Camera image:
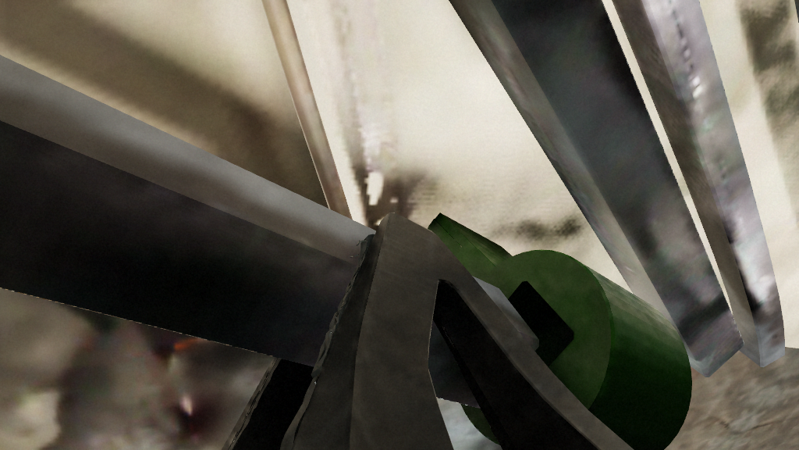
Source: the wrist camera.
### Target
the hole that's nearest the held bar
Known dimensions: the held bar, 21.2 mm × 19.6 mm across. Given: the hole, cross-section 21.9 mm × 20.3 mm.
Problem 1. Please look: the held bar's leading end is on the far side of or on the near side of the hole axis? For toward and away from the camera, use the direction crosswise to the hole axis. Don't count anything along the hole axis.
Far side
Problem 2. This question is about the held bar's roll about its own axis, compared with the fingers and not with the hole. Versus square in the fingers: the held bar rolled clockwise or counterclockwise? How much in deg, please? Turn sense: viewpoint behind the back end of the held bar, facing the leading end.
Counterclockwise, 15°
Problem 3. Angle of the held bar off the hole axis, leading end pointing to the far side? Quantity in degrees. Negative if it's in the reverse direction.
1
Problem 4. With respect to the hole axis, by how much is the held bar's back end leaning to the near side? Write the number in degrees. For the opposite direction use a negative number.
1
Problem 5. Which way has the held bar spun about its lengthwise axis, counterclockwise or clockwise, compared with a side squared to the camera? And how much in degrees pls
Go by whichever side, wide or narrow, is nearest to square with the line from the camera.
Clockwise, 31°
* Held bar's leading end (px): [488, 345]
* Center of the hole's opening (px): [518, 340]
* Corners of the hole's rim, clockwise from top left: [524, 278], [577, 335], [510, 409], [471, 343]
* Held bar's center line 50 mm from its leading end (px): [294, 275]
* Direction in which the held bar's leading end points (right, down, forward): [0.78, 0.38, 0.49]
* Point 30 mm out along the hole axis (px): [417, 299]
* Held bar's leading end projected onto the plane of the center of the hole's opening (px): [500, 350]
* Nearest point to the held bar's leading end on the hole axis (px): [506, 335]
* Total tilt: 1°
